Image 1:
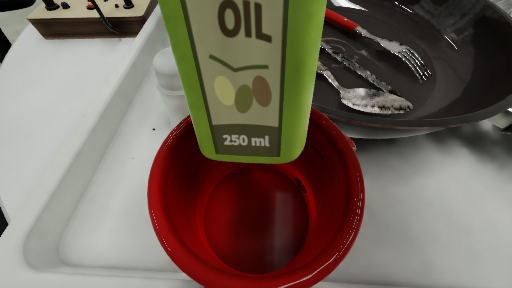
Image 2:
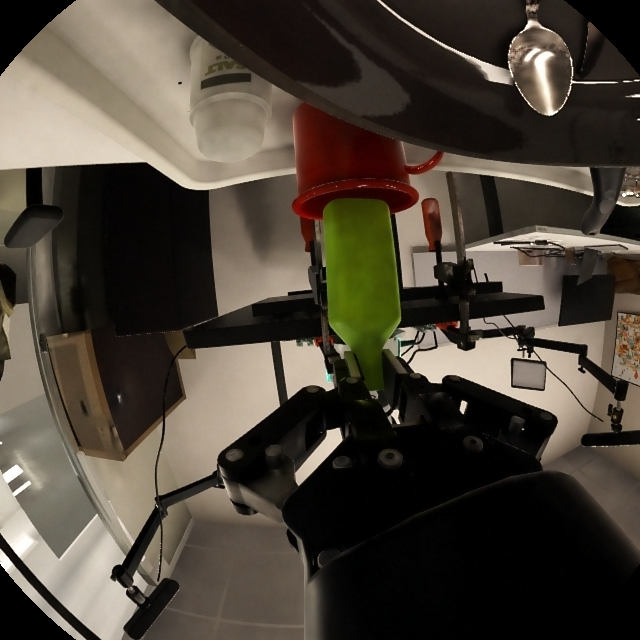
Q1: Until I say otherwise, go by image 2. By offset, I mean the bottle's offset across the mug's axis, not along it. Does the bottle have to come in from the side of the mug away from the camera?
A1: No

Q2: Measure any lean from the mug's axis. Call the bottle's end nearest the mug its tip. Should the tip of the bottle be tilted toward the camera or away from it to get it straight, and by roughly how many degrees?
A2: Toward the camera, 16°
